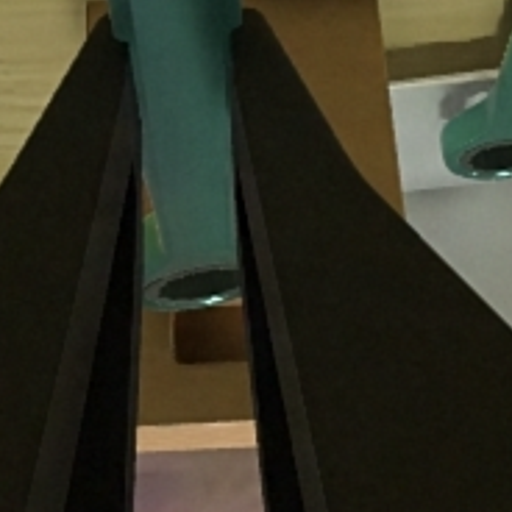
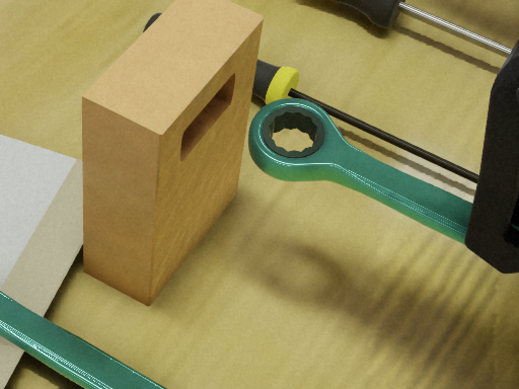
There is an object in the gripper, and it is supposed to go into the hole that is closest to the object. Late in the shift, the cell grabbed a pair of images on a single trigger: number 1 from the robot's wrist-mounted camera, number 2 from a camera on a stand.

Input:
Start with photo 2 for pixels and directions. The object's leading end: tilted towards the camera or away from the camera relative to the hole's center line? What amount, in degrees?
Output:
0.4 deg towards

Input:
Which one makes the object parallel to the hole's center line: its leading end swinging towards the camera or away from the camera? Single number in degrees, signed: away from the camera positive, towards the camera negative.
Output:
0.4

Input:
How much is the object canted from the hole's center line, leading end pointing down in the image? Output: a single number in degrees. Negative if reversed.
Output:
0.0

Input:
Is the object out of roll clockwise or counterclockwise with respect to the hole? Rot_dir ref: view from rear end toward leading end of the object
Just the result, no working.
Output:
counterclockwise

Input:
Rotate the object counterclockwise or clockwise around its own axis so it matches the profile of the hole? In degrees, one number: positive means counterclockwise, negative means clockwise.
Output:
-7.7

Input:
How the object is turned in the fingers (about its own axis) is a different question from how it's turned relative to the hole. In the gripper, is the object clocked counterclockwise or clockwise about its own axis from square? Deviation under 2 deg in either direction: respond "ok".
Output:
counterclockwise

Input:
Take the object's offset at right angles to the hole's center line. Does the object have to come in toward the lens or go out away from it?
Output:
in

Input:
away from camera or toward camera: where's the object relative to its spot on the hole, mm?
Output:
away from camera, 9 mm
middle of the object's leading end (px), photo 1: (200, 283)
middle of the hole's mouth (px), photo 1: (260, 321)
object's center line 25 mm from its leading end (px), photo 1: (196, 233)
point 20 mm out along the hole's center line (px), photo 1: (263, 288)
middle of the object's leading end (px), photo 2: (253, 121)
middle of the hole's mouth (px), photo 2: (208, 116)
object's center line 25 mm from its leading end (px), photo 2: (330, 157)
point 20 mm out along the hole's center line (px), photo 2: (269, 146)
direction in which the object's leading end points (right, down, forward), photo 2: [-0.87, -0.43, 0.22]
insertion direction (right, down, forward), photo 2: [-0.87, -0.43, 0.23]
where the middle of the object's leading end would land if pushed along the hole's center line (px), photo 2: (223, 106)
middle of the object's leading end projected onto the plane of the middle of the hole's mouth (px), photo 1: (201, 300)

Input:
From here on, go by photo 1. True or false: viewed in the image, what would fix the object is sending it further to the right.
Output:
True

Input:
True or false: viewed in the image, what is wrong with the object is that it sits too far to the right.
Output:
False
